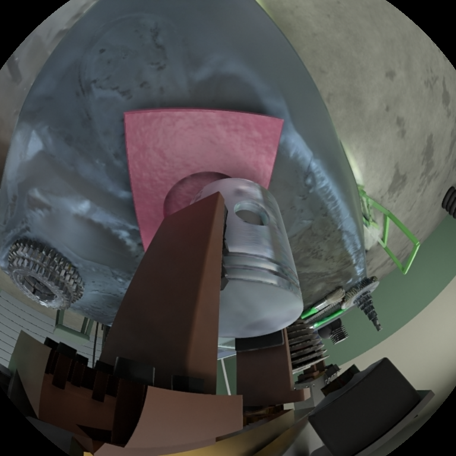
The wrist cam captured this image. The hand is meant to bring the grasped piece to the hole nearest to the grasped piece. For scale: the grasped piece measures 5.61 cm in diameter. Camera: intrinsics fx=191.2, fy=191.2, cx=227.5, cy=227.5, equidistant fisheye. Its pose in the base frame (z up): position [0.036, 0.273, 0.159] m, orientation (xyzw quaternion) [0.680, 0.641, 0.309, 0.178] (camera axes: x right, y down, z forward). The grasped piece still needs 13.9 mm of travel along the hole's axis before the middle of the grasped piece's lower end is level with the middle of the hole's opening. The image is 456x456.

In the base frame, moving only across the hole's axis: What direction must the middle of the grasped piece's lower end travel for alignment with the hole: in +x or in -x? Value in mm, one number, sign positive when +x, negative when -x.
1.4
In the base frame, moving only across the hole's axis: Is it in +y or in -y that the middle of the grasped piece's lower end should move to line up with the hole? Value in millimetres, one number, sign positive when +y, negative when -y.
-15.3
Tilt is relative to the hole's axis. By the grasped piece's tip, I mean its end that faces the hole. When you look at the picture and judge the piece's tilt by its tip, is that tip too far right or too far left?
The tip is too far right.
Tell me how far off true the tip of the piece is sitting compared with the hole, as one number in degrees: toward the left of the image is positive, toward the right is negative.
-13°
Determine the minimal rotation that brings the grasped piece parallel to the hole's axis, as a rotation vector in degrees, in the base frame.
[-13, 0, 0]
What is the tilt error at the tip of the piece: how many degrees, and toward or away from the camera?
3° away from the camera
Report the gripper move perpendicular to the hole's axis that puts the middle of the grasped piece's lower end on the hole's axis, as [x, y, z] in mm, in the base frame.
[1.4, -15.3, 0.0]
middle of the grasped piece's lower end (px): [233, 220]
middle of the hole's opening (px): [206, 211]
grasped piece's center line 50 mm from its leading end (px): [232, 293]
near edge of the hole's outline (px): [194, 173]
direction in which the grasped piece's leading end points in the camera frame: [0.04, -0.65, 0.76]
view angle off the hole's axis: 36°
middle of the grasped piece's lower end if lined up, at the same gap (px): [208, 224]
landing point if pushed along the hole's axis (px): [229, 207]
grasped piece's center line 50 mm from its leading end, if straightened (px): [258, 291]
